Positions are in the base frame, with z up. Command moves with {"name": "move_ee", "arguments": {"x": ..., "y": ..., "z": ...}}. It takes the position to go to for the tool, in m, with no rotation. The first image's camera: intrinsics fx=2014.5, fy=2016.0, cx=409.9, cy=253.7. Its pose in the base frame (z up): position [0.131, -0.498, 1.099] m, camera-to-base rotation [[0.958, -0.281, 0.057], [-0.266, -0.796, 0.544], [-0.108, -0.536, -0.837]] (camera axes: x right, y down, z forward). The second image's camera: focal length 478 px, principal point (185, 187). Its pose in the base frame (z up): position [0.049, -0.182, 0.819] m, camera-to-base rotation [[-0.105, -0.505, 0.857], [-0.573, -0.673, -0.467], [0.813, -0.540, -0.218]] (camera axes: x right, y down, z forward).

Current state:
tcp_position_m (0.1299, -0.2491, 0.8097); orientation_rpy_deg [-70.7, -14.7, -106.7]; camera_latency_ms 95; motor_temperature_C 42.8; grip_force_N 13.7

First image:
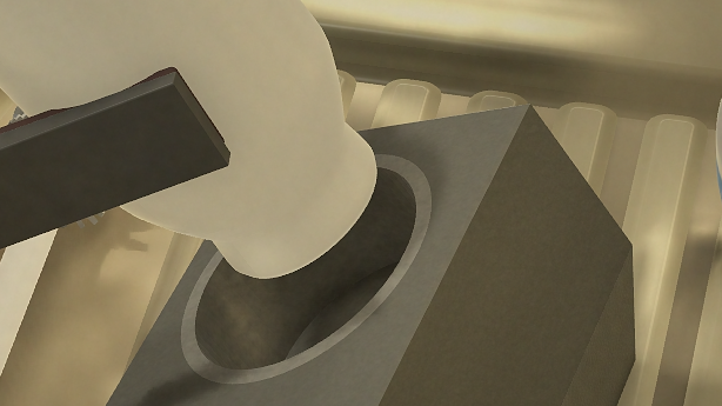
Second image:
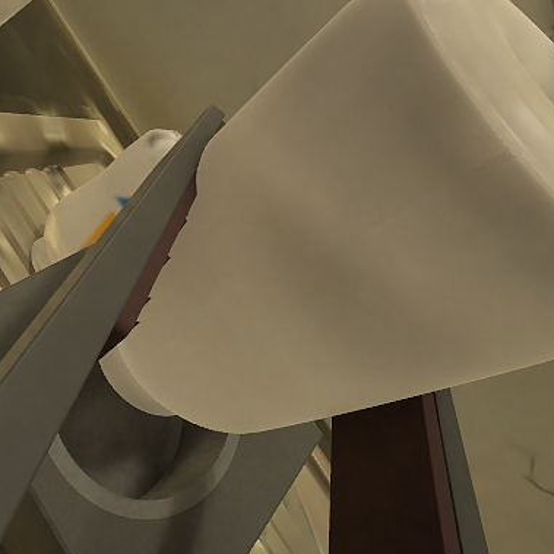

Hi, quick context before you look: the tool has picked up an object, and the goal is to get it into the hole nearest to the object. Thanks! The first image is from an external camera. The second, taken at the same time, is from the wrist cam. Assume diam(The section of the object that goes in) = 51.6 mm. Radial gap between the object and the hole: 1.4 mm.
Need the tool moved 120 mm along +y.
{"name": "move_ee", "arguments": {"x": 0.1299, "y": -0.1291, "z": 0.8097}}
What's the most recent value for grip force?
13.7 N
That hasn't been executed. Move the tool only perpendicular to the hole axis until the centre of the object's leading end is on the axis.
{"name": "move_ee", "arguments": {"x": 0.1234, "y": -0.2528, "z": 0.8086}}
